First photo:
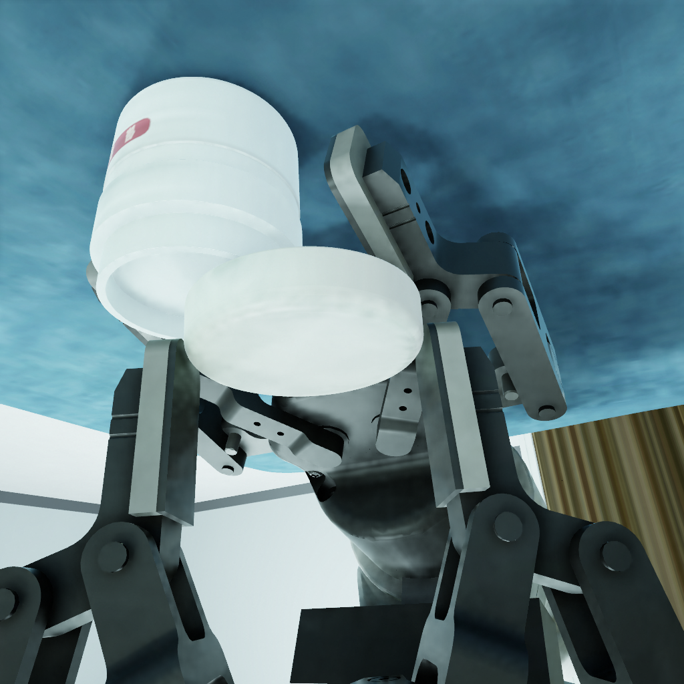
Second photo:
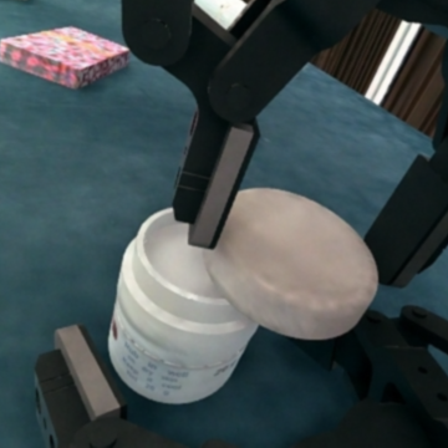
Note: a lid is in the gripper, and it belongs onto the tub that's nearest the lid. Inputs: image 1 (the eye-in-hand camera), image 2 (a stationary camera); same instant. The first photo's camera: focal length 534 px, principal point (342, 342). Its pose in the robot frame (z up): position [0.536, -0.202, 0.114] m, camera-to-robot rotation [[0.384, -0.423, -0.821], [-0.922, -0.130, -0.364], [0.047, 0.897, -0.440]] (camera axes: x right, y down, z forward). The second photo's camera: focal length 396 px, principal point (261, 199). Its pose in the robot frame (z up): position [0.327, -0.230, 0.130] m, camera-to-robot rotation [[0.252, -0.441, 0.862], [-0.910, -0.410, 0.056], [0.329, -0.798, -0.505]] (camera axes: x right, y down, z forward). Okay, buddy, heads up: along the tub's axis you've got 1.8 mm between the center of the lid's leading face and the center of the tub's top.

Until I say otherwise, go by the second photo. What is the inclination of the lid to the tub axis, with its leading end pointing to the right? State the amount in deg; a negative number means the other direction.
-1
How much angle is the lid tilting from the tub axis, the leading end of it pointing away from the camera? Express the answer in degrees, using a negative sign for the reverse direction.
1
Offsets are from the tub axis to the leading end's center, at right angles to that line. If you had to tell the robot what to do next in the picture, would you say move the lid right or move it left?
I'd say move it left.
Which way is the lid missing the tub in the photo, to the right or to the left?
It's missing it to the right.
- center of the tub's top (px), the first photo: (198, 302)
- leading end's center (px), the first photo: (304, 312)
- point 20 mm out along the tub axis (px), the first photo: (191, 382)
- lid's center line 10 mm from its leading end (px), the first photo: (306, 350)
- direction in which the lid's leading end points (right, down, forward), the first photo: [-0.06, -0.90, 0.42]
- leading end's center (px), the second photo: (285, 265)
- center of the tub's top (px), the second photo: (208, 248)
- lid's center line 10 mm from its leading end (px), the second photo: (297, 243)
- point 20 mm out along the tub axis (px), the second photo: (227, 197)
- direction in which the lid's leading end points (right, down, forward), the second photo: [-0.34, 0.79, 0.51]
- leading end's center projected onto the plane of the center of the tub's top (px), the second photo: (283, 269)
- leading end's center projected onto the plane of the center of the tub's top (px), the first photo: (304, 306)
